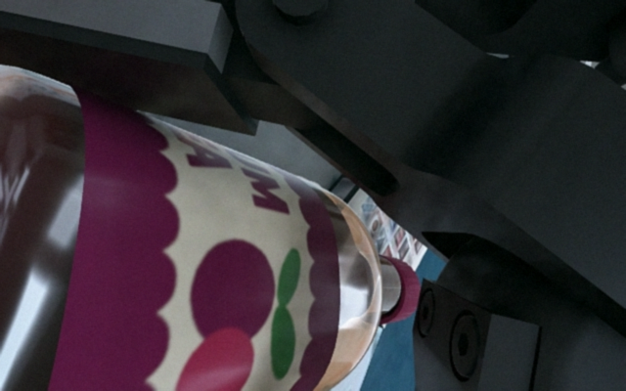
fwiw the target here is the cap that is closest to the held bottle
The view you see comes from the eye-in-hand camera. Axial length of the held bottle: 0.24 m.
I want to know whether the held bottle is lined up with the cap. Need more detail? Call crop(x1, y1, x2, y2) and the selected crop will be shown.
crop(170, 91, 470, 391)
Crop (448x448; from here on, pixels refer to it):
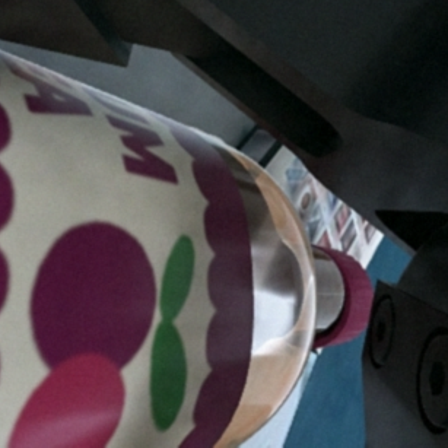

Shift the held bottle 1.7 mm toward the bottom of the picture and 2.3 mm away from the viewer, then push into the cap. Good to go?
No. Swing the held bottle's tail end 2° away from the viewer, pivoting on its leading end. Then make that move, and slide it straight in.
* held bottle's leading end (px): [303, 288]
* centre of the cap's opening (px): [303, 294]
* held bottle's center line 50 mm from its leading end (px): [200, 289]
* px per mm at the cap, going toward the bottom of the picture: 3.4
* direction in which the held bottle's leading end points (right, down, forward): [0.59, 0.21, 0.78]
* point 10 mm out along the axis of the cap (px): [286, 294]
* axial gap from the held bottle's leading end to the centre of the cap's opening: 4.1 mm
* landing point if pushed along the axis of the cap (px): [309, 288]
